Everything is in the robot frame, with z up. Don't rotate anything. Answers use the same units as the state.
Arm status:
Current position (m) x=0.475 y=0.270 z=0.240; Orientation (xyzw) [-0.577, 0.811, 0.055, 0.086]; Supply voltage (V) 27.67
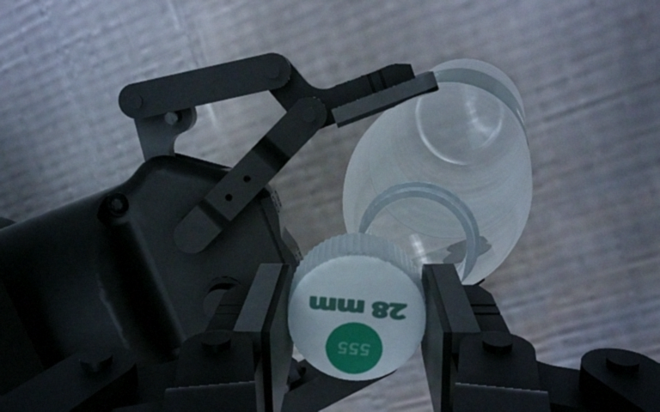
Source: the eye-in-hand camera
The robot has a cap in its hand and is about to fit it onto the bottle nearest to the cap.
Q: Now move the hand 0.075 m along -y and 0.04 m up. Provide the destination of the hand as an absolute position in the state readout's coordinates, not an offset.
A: x=0.475 y=0.195 z=0.280
